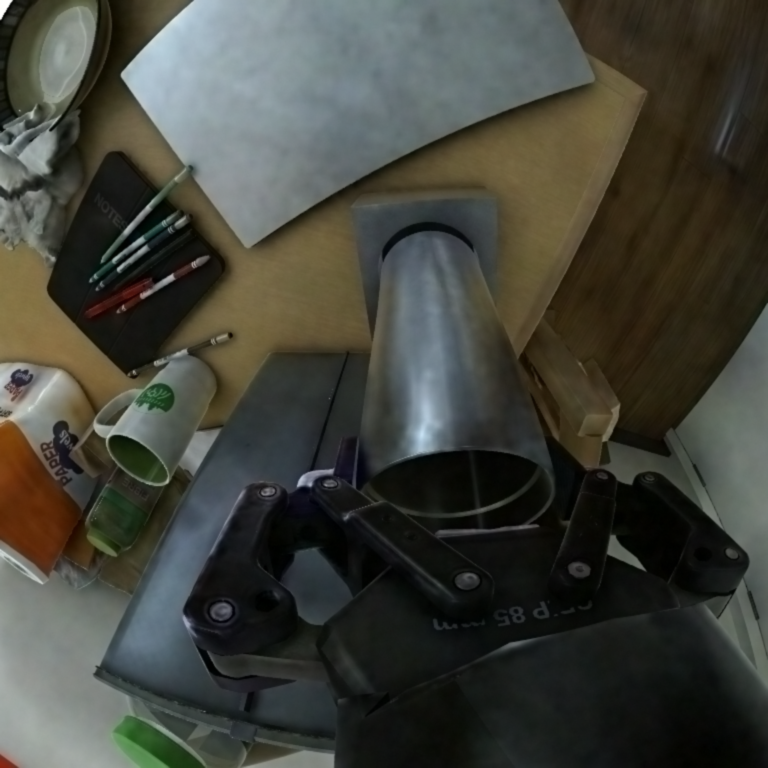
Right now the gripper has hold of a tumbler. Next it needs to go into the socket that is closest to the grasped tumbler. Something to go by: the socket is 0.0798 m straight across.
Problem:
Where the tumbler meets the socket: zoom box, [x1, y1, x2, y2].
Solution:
[170, 150, 590, 570]
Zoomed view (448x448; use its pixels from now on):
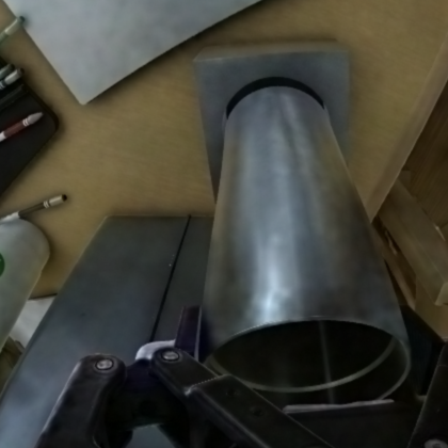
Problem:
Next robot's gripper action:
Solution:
Swing the tumbler's back end 6° to the near side, pivoting on its leading end. Then guide it straight in.
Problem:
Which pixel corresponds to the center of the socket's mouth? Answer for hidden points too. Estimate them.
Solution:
(276, 129)
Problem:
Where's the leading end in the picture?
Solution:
(277, 133)
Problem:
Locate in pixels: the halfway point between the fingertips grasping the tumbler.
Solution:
(296, 315)
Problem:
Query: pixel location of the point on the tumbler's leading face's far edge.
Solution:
(280, 176)
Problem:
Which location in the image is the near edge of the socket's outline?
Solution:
(272, 76)
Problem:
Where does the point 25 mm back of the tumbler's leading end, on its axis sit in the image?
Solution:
(280, 151)
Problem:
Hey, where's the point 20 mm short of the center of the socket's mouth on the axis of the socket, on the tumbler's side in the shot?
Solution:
(277, 139)
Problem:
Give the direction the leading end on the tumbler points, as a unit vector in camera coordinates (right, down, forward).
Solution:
[0.04, -0.69, 0.72]
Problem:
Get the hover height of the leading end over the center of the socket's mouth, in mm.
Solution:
10.3
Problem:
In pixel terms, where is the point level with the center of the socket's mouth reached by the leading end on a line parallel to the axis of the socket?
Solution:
(277, 128)
